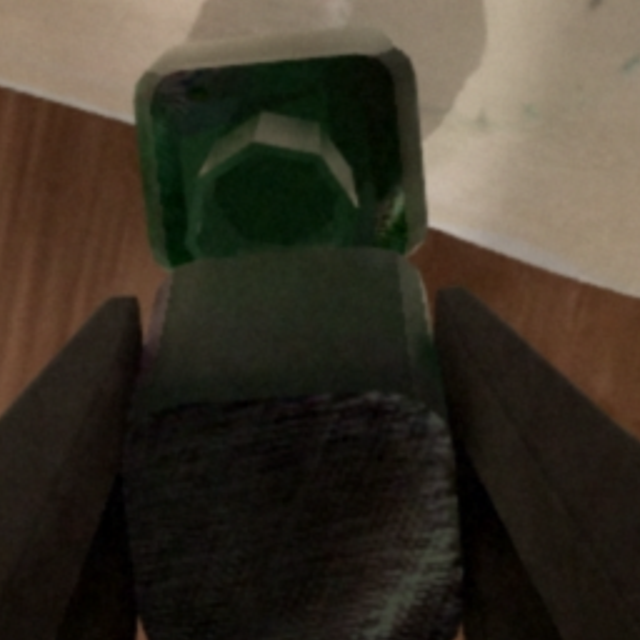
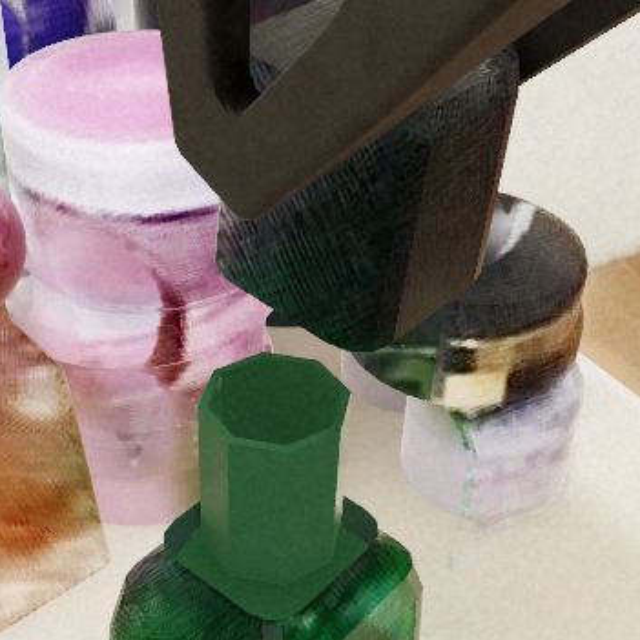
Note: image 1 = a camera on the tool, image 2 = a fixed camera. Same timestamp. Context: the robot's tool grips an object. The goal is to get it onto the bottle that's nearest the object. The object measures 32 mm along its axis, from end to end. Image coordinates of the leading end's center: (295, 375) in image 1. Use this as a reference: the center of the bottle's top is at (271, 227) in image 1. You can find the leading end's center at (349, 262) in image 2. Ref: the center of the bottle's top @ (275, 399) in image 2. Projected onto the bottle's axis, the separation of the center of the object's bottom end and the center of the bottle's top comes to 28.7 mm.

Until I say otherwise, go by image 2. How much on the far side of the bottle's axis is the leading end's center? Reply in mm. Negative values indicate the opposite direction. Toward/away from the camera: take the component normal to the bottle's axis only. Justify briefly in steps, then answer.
Image 2: leading end at (349, 262), bottle at (275, 399)
Image 1: leading end at (295, 375), bottle at (271, 227)
Let g be the gap along the axis, d the offset away from image 2's camera, and s the offset to the right in image 2
s ≈ 9.7 mm
In image 2 it looks 18.7 mm out along the axis: 0.76 g + 0.65 d - 0.02 s = 18.7
In image 1 it looks 15.8 mm out along the axis: 0.24 g - 0.76 d + 0.6 s = 15.8
Solving: g = 28.4 mm, d = -4.2 mm
Answer: -4.2
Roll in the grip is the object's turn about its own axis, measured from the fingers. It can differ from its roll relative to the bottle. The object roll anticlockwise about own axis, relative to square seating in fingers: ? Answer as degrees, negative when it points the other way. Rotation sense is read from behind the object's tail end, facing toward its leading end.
3
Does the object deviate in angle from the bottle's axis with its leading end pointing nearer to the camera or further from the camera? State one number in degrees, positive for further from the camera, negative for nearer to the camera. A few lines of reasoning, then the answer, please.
If it were straight, the object would be seen about 56° from end-on
It's seen about 54° from end-on
Its tail end leans 56 - 54 = 2° nearer to the camera, so its leading end points further from the camera
Answer: 2
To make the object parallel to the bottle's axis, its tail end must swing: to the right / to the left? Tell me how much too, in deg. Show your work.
Leading end at (349, 262)
10 mm back along its center line: (358, 201)
If it were straight, that would be at (353, 199)
The difference has a component of 4.6 px to the right
At about 7.66 px/mm, that's 4.6 / 7.66 = 0.6 mm
Its tail end leans asin(0.6 / 10) = 3° that way, so its leading end points to the left
Answer: left, 3°
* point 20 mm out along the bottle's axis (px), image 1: (265, 267)
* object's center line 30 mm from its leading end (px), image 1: (293, 525)
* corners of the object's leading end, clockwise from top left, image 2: (194, 259), (338, 179), (497, 265), (362, 365)
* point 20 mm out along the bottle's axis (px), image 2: (278, 293)
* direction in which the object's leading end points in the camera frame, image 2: [-0.11, 0.76, 0.64]
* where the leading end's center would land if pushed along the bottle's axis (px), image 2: (338, 420)
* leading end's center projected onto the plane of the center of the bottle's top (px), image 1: (298, 299)
